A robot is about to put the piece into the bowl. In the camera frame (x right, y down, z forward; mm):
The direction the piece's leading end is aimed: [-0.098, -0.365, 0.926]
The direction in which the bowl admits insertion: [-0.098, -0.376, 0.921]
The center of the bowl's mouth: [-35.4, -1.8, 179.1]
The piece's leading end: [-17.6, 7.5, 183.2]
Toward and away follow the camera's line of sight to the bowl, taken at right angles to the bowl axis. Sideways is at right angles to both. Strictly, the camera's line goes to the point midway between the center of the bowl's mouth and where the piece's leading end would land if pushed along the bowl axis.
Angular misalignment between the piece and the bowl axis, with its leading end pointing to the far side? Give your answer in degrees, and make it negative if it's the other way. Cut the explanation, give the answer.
1

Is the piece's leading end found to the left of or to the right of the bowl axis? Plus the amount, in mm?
19.0 mm right

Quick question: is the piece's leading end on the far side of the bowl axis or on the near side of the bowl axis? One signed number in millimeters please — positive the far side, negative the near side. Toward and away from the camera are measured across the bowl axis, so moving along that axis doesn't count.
7.6

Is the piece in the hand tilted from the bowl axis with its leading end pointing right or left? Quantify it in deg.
0°
